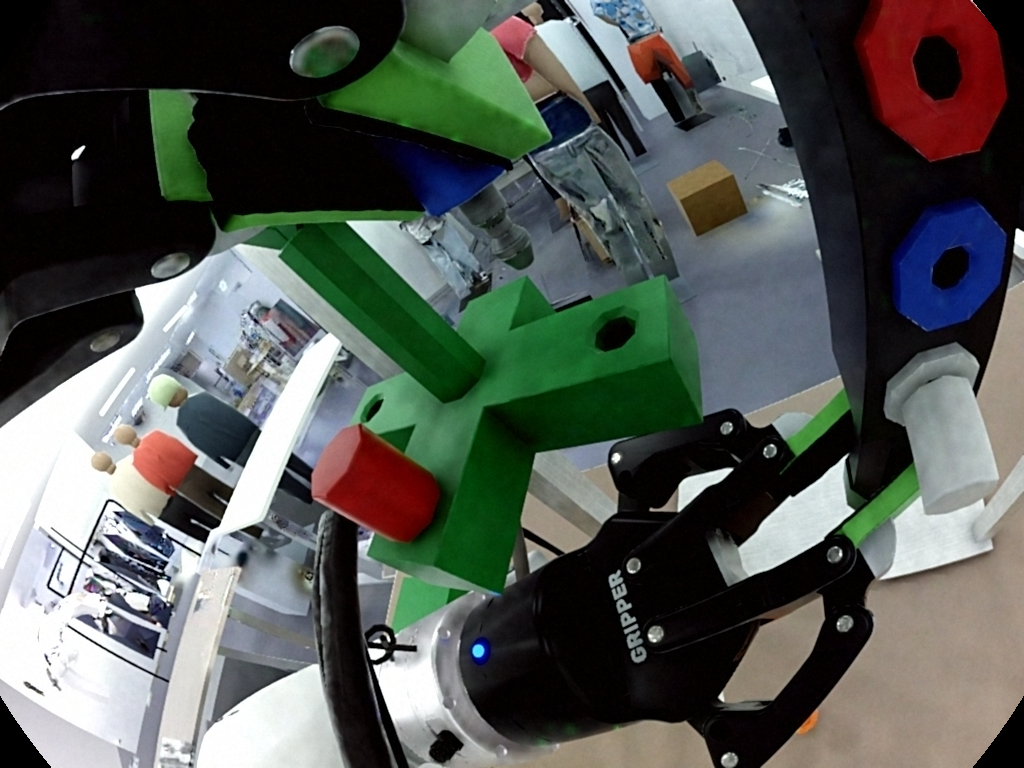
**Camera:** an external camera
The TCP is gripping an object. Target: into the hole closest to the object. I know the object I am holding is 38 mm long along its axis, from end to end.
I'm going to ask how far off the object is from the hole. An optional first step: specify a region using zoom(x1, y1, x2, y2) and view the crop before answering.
zoom(420, 80, 750, 410)
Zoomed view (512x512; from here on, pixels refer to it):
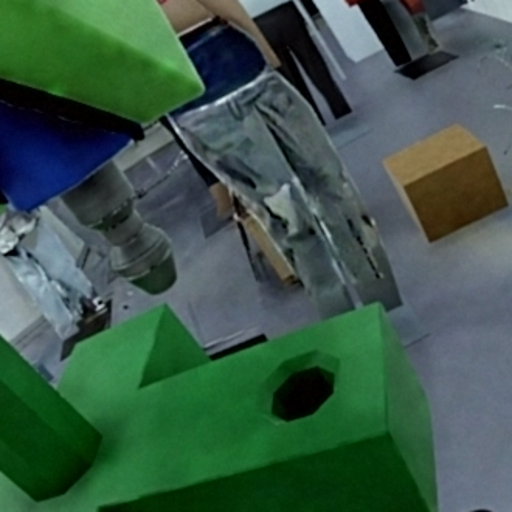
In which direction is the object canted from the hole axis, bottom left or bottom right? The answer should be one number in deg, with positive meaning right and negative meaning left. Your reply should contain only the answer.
-3
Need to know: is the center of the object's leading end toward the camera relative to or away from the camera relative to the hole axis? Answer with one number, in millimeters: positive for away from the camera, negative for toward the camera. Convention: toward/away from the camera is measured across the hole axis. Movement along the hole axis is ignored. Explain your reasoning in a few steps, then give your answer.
Bottom at [164, 286], hole at [297, 385]
Gap along the axis ≈ 20.8 mm
Pushed straight in, it lands at [255, 402]
Its miss has a component of 10.8 px away from the camera
Scale that way ≈ 4.54 px/mm
Offset = 10.8 / 4.54 = 2.4 mm
Final answer: 2.4
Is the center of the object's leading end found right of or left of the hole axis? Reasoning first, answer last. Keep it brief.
Bottom at [164, 286], hole at [297, 385]
Gap along the axis ≈ 20.8 mm
Pushed straight in, it lands at [255, 402]
Its miss has a component of 44.8 px left
Scale that way ≈ 7.65 px/mm
Offset = 44.8 / 7.65 = 5.9 mm
Final answer: left
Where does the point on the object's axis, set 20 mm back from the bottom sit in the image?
[61, 146]
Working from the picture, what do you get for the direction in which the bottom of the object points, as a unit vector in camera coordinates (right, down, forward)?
[0.54, 0.62, 0.56]
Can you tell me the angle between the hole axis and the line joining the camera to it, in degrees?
54°
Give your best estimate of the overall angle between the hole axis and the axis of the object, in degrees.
3°
